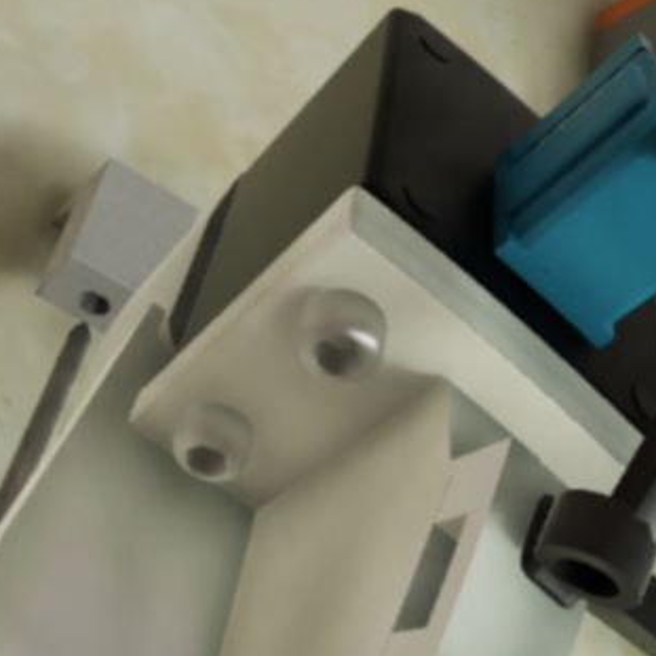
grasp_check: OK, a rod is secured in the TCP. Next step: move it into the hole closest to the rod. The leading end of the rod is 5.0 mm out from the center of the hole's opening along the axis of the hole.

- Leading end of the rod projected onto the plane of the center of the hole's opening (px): (91, 308)
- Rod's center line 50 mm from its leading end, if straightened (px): (10, 507)
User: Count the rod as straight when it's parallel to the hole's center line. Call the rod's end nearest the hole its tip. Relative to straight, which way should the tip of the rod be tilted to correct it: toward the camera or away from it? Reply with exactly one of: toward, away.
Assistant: toward
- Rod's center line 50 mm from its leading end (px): (21, 471)
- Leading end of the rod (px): (84, 325)
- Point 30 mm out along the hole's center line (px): (51, 406)
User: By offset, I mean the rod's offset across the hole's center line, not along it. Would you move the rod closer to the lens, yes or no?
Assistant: Yes
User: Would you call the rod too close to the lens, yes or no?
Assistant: No
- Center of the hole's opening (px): (92, 303)
